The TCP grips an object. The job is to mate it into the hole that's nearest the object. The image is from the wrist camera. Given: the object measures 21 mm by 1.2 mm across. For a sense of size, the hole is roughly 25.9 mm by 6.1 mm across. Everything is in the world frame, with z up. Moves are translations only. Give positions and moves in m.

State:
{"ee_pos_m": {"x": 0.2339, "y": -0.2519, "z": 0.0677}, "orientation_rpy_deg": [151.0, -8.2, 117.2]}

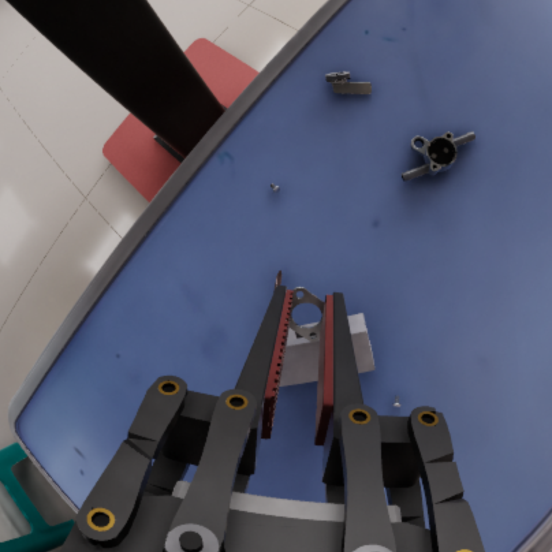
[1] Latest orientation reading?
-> [151.0, -8.2, 117.2]
